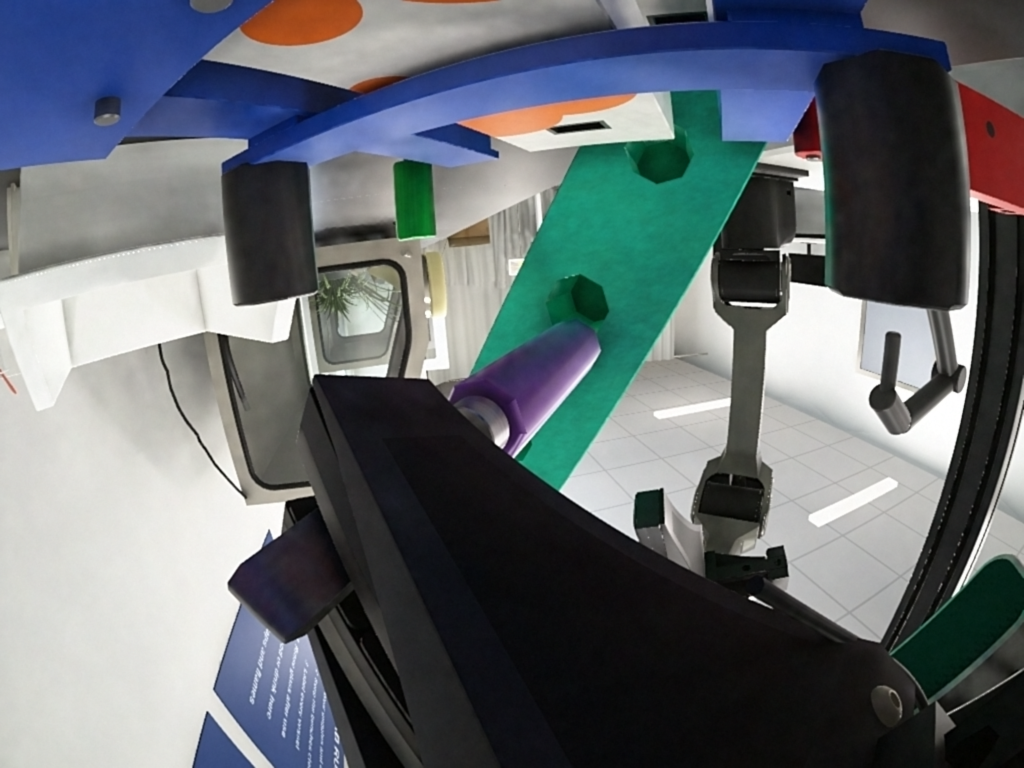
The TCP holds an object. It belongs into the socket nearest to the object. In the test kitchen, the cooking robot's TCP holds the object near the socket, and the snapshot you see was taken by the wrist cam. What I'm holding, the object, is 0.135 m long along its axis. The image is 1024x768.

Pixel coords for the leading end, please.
(574, 345)

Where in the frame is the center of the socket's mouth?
(576, 306)

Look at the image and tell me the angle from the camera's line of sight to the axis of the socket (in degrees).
16

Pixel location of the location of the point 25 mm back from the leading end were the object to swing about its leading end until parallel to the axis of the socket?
(554, 362)

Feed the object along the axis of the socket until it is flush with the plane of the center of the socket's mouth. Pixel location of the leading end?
(576, 343)

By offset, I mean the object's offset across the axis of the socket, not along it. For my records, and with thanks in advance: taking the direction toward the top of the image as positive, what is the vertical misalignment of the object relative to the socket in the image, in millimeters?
-13.3 mm

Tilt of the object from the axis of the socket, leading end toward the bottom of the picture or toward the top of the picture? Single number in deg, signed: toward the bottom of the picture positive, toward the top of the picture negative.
0

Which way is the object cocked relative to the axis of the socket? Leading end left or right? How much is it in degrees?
0°

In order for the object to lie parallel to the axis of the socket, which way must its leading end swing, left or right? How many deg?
0°
